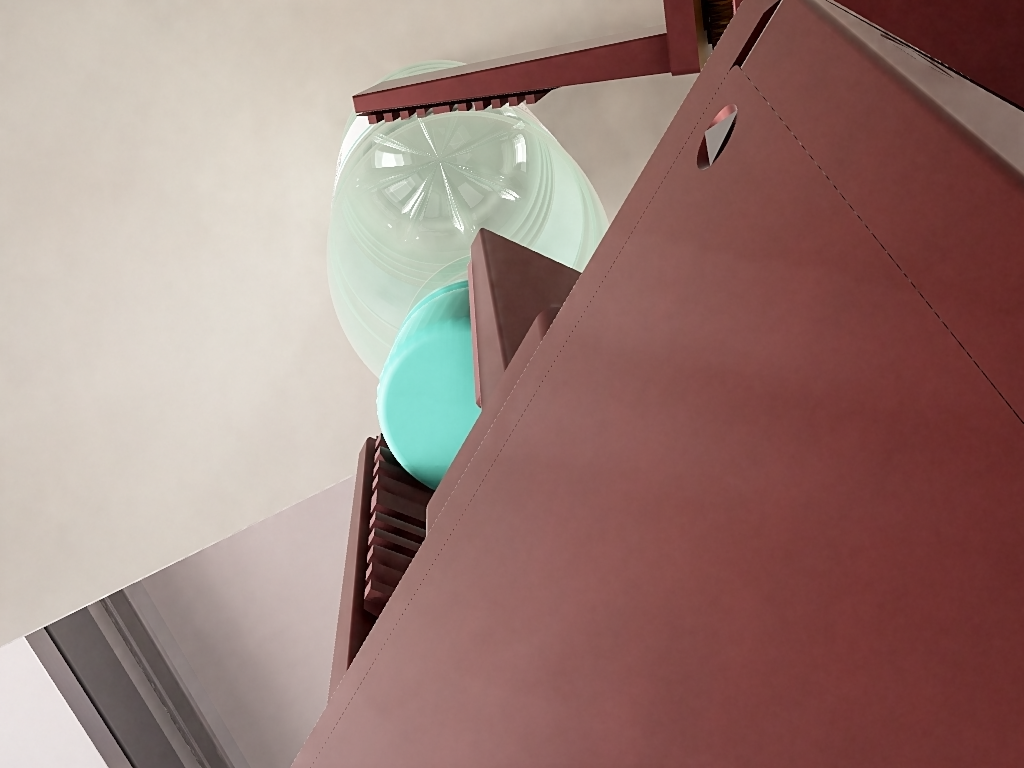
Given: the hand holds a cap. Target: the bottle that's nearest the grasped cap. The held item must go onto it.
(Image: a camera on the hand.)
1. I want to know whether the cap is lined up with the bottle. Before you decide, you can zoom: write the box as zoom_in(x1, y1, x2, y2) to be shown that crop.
zoom_in(260, 150, 640, 530)
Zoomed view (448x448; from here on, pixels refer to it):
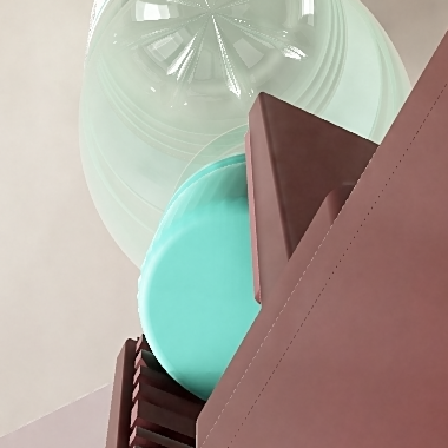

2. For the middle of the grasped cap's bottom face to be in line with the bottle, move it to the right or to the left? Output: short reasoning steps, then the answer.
Leading end at [273, 259], bottle at [278, 229]
Gap along the axis ≈ 16.0 mm
Pushed straight on, it lands at [263, 224]
Its miss has a component of 12.9 px to the left
Scale that way ≈ 6.6 px/mm
Offset = 12.9 / 6.6 = 2.0 mm
Answer: right

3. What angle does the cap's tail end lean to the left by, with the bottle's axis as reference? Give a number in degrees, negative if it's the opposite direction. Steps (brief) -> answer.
Leading end at [273, 259]
10 mm back along its center line: [263, 290]
If it were straight, that would be at [280, 283]
The difference has a component of 18.2 px to the left
At about 7.43 px/mm, that's 18.2 / 7.43 = 2.4 mm
Its tail end leans asin(2.4 / 10) = 14° that way, so its leading end points to the right
Answer: 14

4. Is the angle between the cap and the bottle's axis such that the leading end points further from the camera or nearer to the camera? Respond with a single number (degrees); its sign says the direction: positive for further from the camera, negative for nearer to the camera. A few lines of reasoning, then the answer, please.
Leading end at [273, 259]
10 mm back along its center line: [263, 290]
If it were straight, that would be at [280, 283]
The difference has a component of 2.5 px further from the camera
At about 6.94 px/mm, that's 2.5 / 6.94 = 0.4 mm
Its tail end leans asin(0.4 / 10) = 2° that way, so its leading end points nearer to the camera
Answer: -2

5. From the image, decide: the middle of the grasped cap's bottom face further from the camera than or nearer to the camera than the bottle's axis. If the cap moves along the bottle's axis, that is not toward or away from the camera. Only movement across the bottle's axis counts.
nearer

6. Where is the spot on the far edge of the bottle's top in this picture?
[307, 327]

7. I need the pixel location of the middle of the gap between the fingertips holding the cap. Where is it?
[257, 264]

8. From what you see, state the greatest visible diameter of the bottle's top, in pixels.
223 px

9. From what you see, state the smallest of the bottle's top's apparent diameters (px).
209 px

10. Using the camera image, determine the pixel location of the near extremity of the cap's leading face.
[239, 151]

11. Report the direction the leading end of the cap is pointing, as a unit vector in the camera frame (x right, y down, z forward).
[0.12, -0.43, 0.90]
